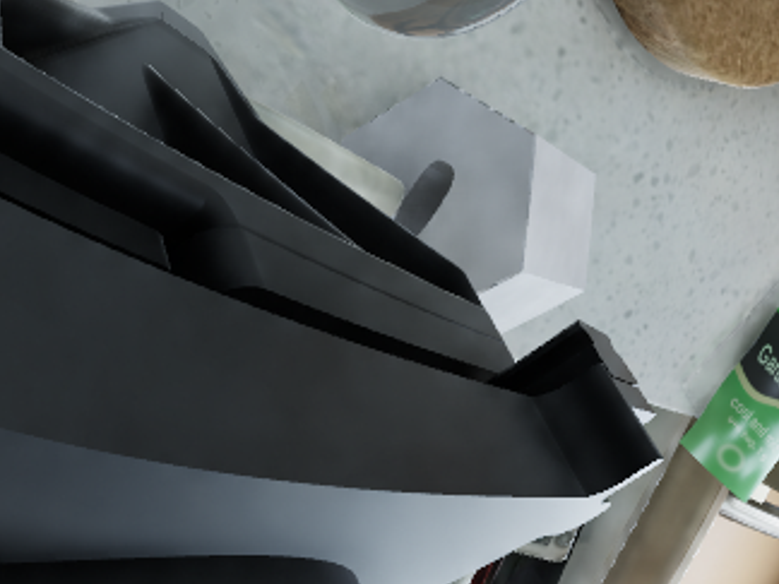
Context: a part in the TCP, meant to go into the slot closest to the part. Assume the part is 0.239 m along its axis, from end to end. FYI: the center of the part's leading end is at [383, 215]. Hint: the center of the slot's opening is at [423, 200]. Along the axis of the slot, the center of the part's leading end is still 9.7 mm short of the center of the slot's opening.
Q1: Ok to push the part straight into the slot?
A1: No. Tilt the part's rear end 4° toward the bottom of the picture, pivoting on its leading end. Shift the part 7 mm toward the top of the picture and 2 mm nearer to the camera. Then guide it straight in.
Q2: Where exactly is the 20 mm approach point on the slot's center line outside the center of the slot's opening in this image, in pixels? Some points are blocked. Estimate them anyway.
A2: [378, 181]
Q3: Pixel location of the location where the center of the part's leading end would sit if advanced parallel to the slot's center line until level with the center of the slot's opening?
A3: [405, 222]
